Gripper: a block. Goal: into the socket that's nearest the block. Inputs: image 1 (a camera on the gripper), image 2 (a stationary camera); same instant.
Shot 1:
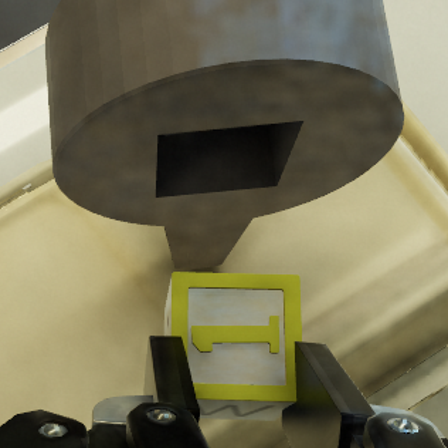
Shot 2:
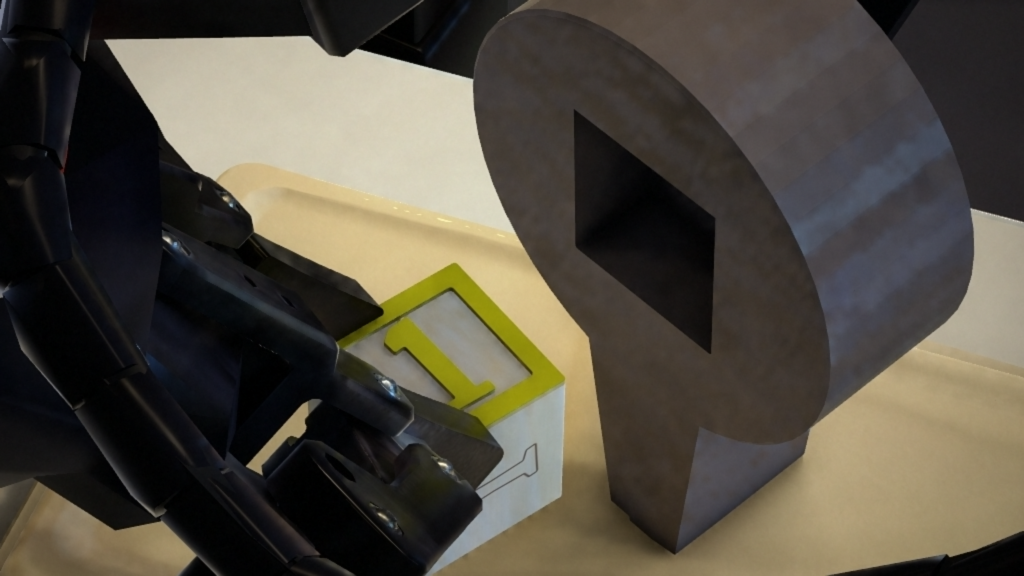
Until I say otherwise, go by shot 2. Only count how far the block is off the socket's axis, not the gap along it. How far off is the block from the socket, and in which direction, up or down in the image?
6 mm down
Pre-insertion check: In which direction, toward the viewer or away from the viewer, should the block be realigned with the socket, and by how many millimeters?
Toward the viewer, 12 mm
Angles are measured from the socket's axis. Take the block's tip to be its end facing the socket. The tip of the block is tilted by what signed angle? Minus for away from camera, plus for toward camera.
+2°
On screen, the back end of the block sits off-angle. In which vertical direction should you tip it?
Down
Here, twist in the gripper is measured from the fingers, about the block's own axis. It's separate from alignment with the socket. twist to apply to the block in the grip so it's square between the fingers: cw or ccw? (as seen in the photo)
cw
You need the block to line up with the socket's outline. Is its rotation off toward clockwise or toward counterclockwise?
It's off toward clockwise.
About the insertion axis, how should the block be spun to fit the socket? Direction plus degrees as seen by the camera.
CCW 2°
